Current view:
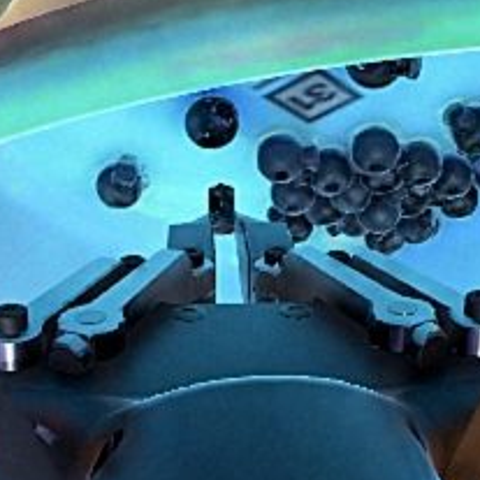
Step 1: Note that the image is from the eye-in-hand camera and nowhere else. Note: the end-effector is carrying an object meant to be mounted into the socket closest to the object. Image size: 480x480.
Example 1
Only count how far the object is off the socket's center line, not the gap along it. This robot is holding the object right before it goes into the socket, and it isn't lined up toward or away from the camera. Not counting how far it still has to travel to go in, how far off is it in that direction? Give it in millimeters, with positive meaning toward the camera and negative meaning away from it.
-2 mm
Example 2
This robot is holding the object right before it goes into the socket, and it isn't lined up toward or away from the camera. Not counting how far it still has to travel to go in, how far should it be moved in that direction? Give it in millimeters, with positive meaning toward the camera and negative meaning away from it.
+2 mm
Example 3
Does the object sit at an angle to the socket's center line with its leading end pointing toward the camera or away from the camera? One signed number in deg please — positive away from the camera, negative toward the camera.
0
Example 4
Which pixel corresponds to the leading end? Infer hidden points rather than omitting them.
[220, 184]
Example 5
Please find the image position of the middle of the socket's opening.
[212, 140]
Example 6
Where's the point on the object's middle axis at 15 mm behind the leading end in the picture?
[222, 228]
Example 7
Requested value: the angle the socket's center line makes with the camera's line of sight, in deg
60°
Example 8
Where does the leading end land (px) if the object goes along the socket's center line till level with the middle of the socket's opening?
[219, 144]
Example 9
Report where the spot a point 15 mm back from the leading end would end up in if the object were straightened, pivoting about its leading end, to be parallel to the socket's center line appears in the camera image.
[222, 228]
